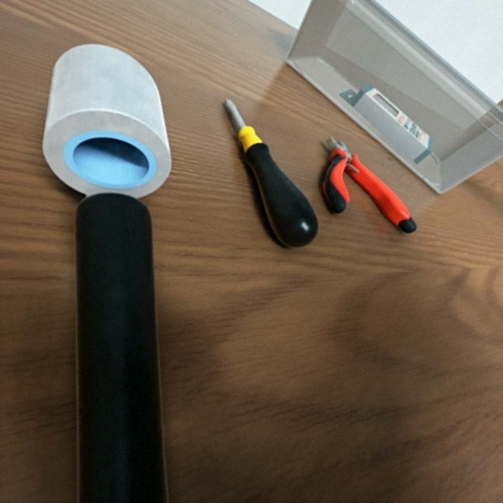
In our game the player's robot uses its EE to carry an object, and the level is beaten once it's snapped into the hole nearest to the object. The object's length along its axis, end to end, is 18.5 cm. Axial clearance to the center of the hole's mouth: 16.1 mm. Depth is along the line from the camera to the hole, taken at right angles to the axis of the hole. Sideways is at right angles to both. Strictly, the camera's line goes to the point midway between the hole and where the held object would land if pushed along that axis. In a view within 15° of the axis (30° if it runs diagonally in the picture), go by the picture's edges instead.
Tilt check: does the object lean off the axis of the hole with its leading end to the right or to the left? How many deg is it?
0°
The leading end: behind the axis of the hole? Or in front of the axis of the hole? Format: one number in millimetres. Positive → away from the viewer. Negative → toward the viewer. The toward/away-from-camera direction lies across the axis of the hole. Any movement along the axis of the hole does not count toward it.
+1.1
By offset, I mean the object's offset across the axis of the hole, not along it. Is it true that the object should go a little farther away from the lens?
No
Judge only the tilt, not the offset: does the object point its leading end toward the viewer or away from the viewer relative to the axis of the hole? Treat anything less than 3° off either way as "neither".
toward
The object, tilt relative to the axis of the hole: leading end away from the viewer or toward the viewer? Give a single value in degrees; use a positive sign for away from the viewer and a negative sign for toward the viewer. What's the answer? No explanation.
-5
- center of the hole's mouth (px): [113, 163]
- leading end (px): [115, 204]
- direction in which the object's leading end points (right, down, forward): [-0.22, -0.89, 0.39]
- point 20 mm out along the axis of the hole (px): [115, 212]
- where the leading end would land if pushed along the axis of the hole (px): [113, 165]
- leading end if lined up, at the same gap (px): [114, 201]
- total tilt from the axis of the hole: 5°
